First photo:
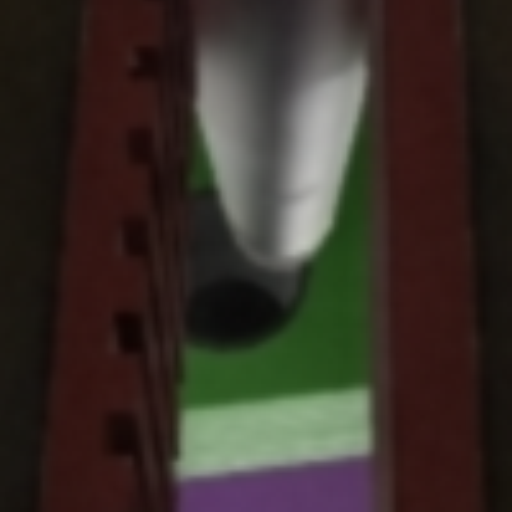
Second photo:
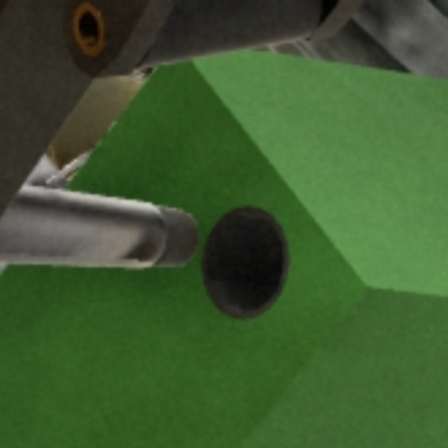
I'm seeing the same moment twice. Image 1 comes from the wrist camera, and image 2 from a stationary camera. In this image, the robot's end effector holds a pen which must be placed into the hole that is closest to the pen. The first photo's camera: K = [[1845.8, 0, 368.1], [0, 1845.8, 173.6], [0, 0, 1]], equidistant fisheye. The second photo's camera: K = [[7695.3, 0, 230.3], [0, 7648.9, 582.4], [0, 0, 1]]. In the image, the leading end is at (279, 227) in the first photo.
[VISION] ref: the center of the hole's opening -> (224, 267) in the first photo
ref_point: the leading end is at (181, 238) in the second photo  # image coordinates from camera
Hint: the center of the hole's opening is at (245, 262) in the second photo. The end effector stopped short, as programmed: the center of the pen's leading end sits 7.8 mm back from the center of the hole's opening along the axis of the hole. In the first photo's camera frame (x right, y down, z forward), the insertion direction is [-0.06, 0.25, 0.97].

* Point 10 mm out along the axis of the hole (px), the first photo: (221, 243)
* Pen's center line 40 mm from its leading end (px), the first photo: (278, 73)
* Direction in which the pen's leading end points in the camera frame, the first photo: [-0.04, 0.26, 0.96]
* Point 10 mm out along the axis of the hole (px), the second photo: (194, 256)
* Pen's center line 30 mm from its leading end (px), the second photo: (23, 224)
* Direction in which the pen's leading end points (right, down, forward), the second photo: [0.65, 0.03, 0.76]
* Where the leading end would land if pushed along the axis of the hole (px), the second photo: (220, 243)
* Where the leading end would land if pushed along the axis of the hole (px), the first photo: (278, 247)
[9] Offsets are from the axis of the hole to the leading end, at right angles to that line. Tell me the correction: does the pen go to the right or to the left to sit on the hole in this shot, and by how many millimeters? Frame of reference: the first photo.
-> To the left, 5 millimeters
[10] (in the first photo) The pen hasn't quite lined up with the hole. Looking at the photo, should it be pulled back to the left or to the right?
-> It should be pulled back to the left.
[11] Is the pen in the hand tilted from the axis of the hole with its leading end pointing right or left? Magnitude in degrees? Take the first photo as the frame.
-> Right, 1 degree
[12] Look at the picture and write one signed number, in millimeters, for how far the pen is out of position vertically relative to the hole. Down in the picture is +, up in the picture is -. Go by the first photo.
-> -2 mm
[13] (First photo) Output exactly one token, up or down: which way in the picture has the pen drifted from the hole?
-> up
